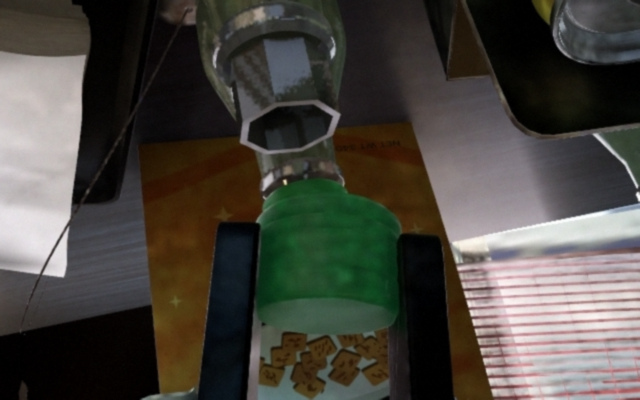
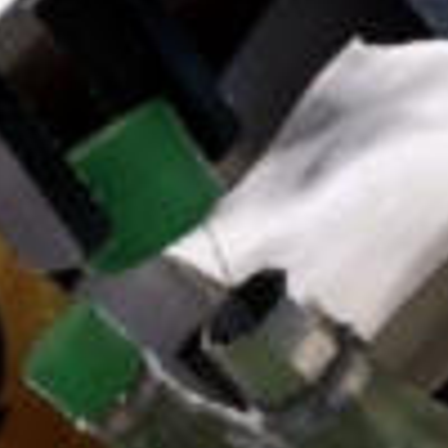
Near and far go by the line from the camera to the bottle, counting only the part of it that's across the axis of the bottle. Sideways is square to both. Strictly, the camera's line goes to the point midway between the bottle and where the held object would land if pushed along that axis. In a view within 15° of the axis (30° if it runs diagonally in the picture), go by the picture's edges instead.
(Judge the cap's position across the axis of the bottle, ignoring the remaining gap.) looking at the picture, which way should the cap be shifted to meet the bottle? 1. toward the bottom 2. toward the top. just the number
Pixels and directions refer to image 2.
2
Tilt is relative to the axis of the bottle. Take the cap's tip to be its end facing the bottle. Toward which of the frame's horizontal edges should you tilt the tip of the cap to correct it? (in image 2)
Toward the top edge
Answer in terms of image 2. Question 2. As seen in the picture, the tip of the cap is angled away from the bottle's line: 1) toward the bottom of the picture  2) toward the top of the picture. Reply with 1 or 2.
1
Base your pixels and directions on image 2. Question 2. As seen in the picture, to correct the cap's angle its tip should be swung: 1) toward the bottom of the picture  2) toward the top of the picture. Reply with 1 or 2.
2
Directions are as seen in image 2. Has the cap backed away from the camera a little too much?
No
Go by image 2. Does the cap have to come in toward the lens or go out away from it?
out
